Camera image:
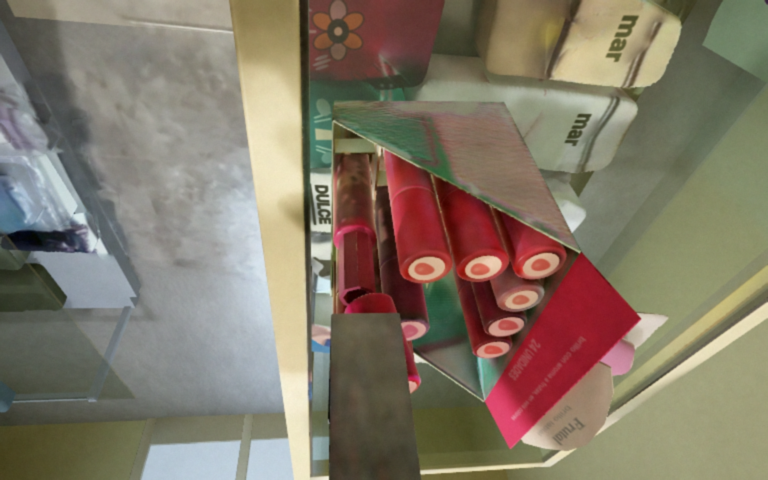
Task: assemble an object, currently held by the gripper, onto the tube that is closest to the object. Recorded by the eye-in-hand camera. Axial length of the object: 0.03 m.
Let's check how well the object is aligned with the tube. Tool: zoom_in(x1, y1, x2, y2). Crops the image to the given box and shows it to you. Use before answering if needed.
zoom_in(310, 260, 410, 360)
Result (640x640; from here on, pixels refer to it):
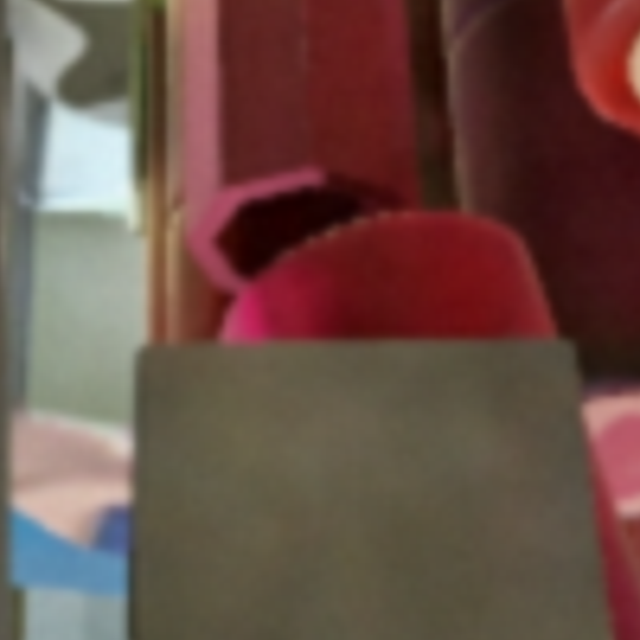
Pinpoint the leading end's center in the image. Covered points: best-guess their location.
[375, 300]
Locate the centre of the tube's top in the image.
[305, 241]
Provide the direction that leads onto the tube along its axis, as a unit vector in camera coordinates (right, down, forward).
[-0.08, -0.73, 0.68]
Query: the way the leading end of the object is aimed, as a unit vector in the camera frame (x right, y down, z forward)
[-0.27, -0.73, 0.63]
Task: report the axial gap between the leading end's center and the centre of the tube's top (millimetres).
5
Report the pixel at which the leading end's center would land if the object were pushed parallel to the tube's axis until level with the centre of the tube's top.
[370, 229]
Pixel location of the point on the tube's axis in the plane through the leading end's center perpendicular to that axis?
[308, 312]
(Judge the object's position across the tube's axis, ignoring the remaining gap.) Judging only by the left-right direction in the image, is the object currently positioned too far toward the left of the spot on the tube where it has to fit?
No
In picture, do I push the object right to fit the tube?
No
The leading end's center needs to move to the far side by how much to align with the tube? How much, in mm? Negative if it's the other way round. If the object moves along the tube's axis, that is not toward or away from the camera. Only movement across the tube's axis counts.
1
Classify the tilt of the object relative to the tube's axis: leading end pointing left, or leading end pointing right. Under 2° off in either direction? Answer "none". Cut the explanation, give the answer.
left
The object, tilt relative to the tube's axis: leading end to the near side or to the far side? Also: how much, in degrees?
2° to the near side
